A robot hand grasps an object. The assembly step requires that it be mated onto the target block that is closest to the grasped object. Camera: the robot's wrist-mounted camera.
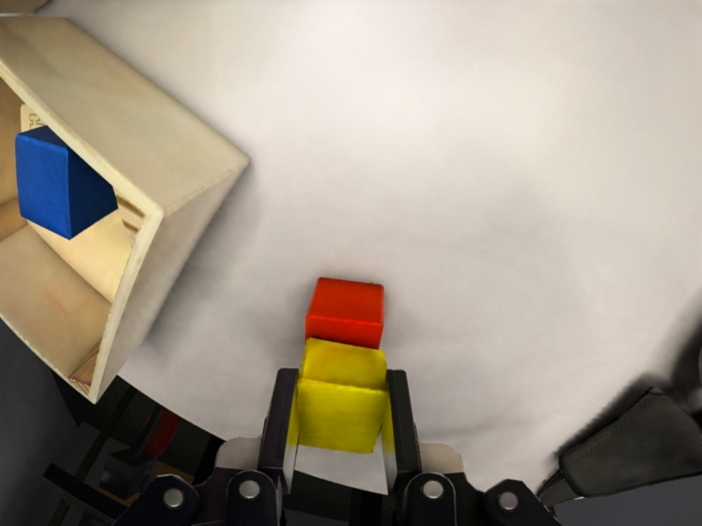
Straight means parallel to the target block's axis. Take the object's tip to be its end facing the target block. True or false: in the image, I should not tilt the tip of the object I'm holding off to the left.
True
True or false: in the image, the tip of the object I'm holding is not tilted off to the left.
False
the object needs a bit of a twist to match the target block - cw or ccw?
ccw
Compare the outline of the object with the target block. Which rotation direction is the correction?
Counterclockwise
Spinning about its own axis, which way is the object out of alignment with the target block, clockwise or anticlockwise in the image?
It's out clockwise.
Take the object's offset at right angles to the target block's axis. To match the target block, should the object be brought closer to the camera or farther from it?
Closer
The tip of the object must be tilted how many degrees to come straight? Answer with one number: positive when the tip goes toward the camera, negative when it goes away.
+14°
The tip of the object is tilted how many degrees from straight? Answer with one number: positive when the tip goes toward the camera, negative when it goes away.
-14°
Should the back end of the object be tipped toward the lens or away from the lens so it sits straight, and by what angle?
Away from the lens, 14°
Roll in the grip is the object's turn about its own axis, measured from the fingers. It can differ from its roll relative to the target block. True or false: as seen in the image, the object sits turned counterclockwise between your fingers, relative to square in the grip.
False
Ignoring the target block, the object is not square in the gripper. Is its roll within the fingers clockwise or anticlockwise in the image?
Clockwise
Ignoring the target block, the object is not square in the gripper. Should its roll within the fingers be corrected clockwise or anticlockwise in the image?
Anticlockwise
